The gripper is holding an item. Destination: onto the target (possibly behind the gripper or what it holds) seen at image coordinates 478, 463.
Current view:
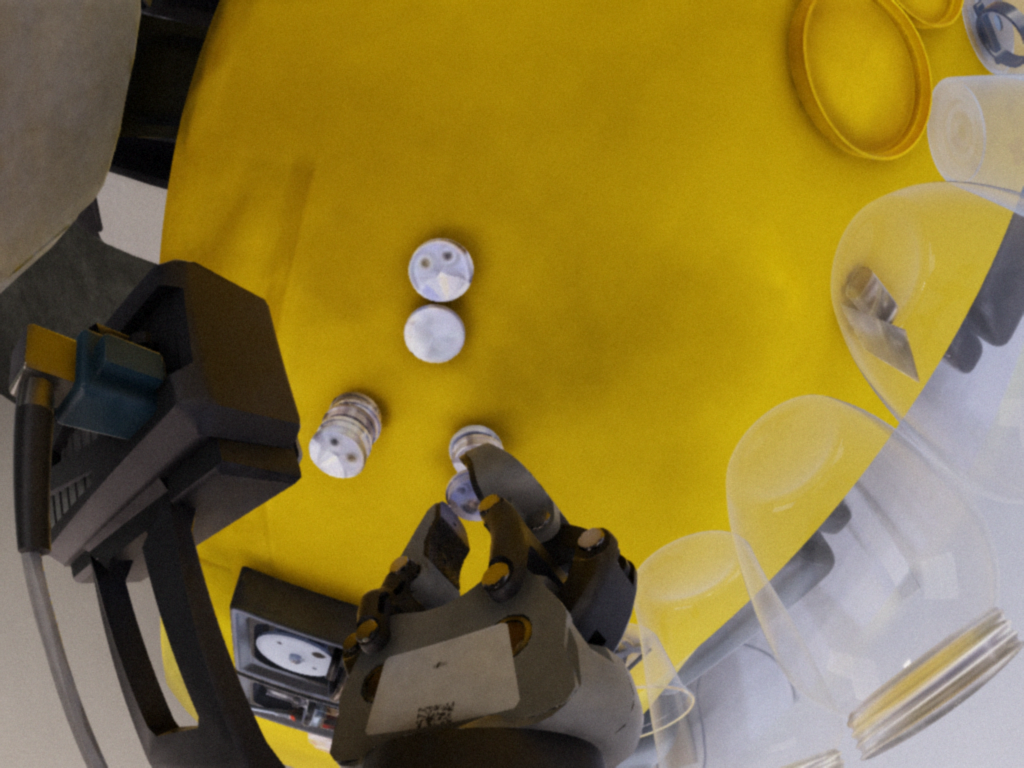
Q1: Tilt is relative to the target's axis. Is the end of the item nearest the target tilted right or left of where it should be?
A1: left

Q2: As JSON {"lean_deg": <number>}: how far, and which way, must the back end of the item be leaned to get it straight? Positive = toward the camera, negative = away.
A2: {"lean_deg": -5}

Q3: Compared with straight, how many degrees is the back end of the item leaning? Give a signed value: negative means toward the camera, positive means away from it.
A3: -5°

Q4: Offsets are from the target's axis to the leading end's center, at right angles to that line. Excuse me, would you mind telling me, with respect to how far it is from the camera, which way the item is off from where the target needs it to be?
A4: Too near the camera
